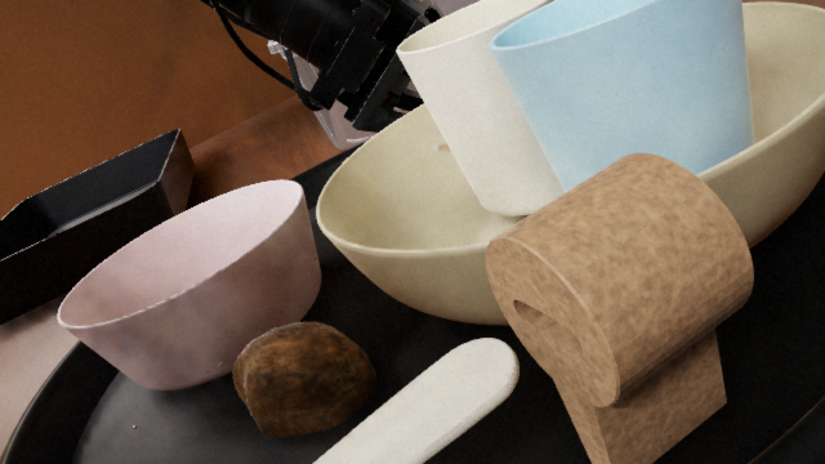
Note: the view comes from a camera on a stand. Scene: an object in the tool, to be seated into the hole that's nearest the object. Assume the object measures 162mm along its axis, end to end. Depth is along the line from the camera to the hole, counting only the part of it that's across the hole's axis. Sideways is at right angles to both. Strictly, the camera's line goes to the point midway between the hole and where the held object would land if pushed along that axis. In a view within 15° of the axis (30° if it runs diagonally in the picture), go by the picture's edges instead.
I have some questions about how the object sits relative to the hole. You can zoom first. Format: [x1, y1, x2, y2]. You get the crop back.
[310, 134, 640, 464]
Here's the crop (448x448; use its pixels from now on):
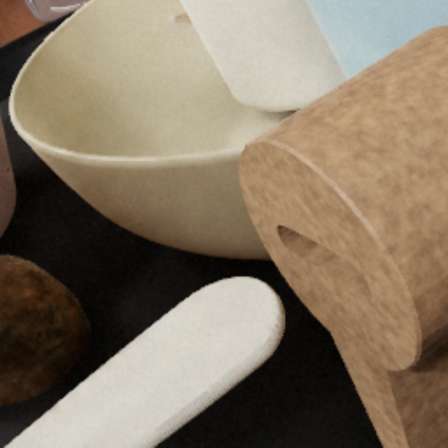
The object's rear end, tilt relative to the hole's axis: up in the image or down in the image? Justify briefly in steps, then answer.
Leading end at (269, 287)
30 mm back along its center line: (127, 406)
If it were straight, that would be at (118, 391)
The difference has a component of 17.4 px down in the image
At about 6.57 px/mm, that's 17.4 / 6.57 = 2.6 mm
Its rear end leans asin(2.6 / 30) = 5° that way, so its leading end points up in the image
=> Down
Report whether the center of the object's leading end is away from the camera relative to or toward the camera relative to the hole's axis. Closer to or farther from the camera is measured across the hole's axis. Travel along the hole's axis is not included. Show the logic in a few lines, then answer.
Leading end at (269, 287), hole at (319, 256)
Gap along the axis ≈ 6.5 mm
Pushed straight in, it lands at (300, 265)
Its miss has a component of 21.2 px away from the camera
Scale that way ≈ 2.13 px/mm
Offset = 21.2 / 2.13 = 10.0 mm
=> Away
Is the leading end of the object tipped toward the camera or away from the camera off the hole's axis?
Toward
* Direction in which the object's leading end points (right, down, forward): [0.78, -0.58, 0.24]
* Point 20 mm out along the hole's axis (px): (217, 327)
